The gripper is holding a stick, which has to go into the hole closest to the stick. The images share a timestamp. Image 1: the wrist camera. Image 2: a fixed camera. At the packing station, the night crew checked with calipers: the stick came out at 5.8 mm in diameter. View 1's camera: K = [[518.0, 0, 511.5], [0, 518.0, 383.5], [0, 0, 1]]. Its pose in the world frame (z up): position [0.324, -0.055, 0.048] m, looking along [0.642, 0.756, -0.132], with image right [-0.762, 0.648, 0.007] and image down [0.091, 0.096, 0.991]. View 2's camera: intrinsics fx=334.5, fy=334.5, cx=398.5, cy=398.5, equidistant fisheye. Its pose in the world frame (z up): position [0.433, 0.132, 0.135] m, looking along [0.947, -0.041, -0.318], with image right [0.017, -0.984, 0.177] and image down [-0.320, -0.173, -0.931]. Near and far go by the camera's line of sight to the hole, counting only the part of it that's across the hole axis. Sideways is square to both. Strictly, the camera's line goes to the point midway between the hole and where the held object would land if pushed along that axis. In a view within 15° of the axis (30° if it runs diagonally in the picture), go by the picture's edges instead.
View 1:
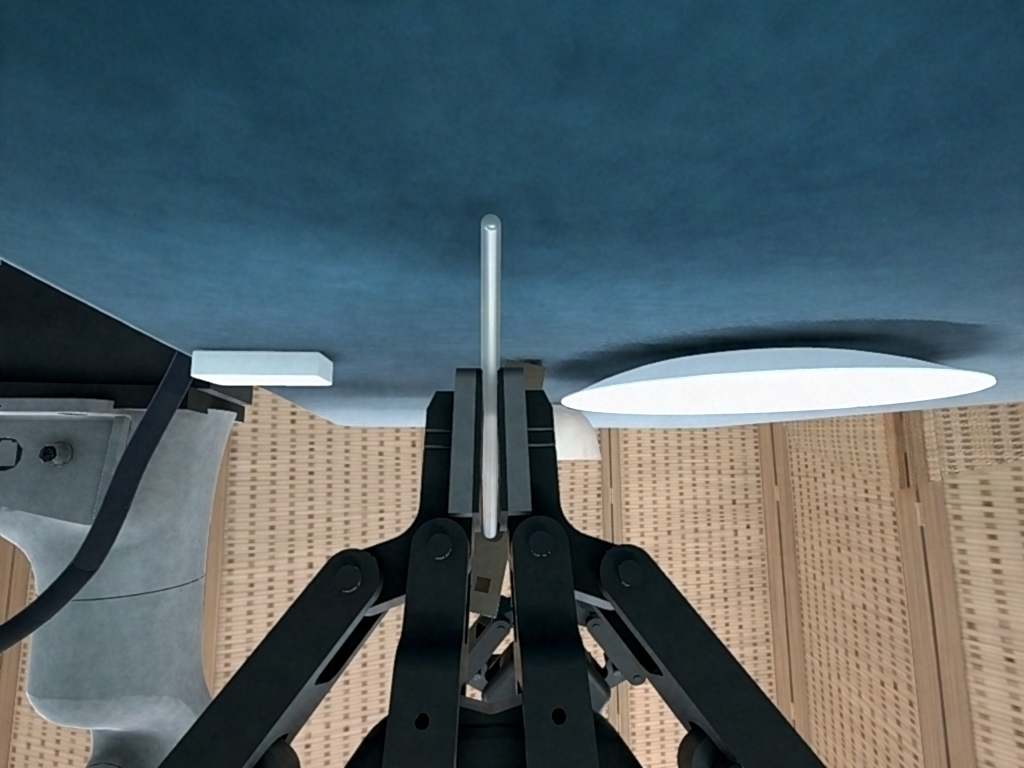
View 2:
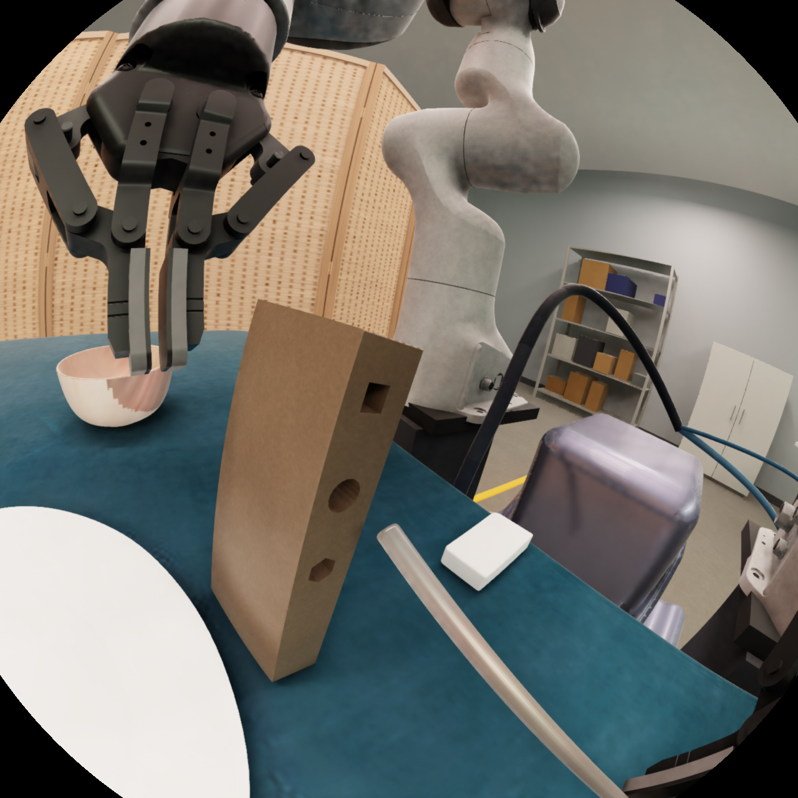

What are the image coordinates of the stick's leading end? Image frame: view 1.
(490, 532)
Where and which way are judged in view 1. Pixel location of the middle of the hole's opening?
(493, 531)
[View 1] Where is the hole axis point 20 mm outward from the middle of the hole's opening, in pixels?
(493, 538)
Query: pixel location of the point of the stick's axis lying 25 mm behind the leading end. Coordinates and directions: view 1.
(490, 514)
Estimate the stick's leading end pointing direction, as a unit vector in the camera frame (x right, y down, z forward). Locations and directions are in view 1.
[-0.04, 0.55, 0.83]
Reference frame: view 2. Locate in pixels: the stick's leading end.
(385, 528)
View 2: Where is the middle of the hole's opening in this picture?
(344, 496)
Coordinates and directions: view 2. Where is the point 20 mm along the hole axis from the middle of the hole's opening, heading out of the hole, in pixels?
(404, 543)
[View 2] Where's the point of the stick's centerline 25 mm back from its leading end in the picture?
(449, 616)
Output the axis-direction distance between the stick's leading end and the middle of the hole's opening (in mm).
13.2 mm
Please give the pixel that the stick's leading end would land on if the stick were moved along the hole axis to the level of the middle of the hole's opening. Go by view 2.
(349, 499)
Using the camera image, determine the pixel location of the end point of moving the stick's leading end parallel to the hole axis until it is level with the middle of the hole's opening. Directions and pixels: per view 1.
(490, 528)
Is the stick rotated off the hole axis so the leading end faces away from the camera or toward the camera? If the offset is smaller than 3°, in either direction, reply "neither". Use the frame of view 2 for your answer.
Toward
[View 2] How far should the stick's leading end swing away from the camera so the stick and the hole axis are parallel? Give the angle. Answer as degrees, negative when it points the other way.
19
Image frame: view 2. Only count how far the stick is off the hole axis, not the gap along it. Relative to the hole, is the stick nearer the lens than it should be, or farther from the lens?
Farther
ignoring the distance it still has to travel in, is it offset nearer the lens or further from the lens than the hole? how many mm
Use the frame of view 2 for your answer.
further from the lens, 2.4 mm
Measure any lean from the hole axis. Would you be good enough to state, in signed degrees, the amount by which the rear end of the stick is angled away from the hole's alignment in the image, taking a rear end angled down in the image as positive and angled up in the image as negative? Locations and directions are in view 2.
+18°
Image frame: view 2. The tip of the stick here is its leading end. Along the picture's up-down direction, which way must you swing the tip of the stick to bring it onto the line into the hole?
Downward
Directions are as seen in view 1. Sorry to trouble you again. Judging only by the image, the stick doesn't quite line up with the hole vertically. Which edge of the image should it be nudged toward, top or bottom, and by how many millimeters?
Bottom, 1.7 mm
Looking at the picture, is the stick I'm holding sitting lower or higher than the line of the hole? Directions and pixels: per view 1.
higher
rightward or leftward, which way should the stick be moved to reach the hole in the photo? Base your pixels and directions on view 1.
rightward
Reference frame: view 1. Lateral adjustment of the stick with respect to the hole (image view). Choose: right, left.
Right
